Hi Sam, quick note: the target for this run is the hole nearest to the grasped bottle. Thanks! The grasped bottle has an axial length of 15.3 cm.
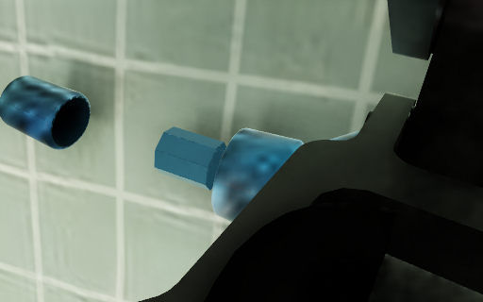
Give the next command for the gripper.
Swing the grasped bottle's back end 4° toward the bottom of the picture and 7° further from the camera, pivoting on its leading end. Move the grasped bottle 3.8 mm toward the bottom of the picture and 2.8 mm nearer to the camera. Then slide it straight in.
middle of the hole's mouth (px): (71, 122)
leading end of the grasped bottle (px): (167, 149)
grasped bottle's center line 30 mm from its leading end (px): (259, 180)
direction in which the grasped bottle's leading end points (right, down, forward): [-0.92, -0.29, 0.27]
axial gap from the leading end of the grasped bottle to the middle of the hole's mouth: 30.8 mm
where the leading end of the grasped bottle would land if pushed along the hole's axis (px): (81, 113)
